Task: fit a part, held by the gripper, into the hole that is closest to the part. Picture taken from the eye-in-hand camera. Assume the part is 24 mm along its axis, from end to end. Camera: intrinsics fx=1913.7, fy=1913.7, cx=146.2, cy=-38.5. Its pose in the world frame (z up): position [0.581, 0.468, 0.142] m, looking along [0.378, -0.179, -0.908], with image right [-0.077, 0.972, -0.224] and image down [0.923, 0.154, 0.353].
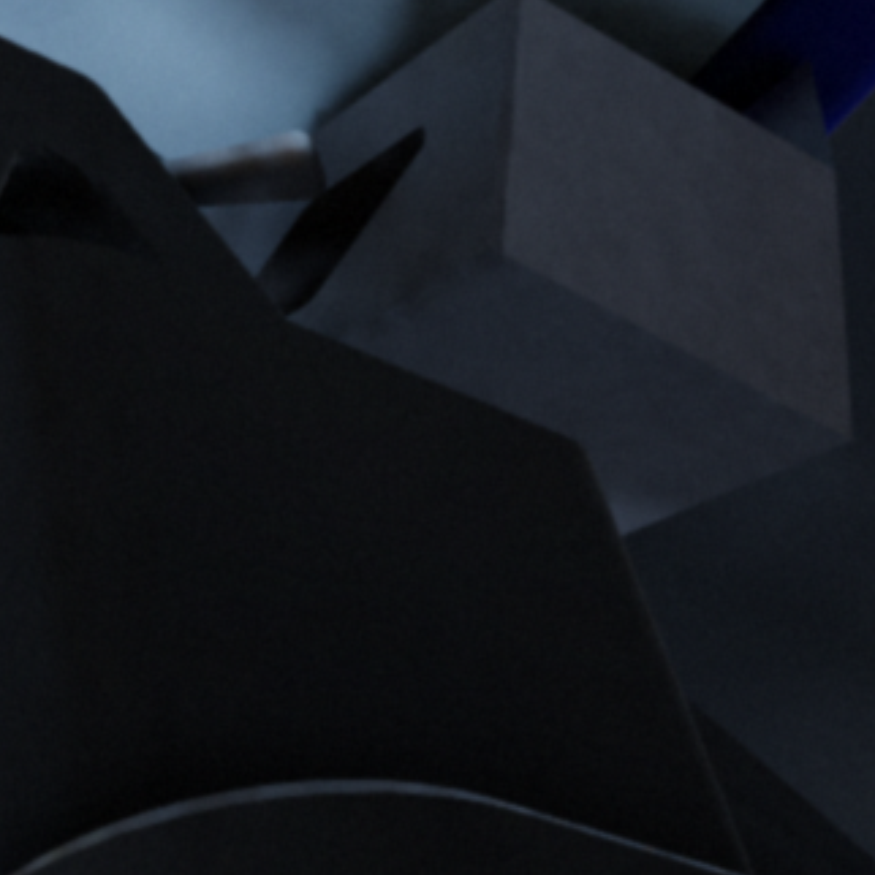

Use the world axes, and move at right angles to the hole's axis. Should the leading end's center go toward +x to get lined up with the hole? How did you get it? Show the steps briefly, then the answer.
Move toward the bottom of the picture ≈ -3.1 mm, along [0.81, -0.28, 0.51]
Move away from the viewer ≈ -6.7 mm, along [0.35, -0.47, -0.81]
x: -3.1 × 0.81 + -6.7 × 0.35 = -4.9 mm
So: no

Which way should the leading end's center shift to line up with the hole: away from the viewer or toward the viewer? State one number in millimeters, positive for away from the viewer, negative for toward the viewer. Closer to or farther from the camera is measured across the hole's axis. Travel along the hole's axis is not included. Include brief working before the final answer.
Leading end at (244, 269), hole at (309, 251)
Gap along the axis ≈ 0.7 mm
Pushed straight in, it lands at (252, 274)
Its miss has a component of 40.7 px away from the viewer
Scale that way ≈ 6.1 px/mm
Offset = 40.7 / 6.1 = 6.7 mm
So: -6.7

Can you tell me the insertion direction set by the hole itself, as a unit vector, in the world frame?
[0.47, 0.83, -0.29]

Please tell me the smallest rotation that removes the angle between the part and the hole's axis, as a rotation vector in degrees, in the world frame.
[-2, 1, 1]

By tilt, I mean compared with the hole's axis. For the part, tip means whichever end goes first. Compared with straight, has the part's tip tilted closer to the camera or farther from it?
Closer to the camera.

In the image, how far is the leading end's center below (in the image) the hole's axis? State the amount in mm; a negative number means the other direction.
+3.1

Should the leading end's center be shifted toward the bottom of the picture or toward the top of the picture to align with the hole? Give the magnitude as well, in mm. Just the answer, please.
up, 3.1 mm

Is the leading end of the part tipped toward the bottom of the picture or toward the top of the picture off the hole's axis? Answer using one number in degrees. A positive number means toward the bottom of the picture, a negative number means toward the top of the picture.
+2

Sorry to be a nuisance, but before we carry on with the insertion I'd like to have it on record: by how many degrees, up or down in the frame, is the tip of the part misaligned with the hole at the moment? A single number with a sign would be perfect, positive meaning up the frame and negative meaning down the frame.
-2°
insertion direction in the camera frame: [0.84, 0.46, 0.29]
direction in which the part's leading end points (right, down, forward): [0.83, 0.49, 0.26]
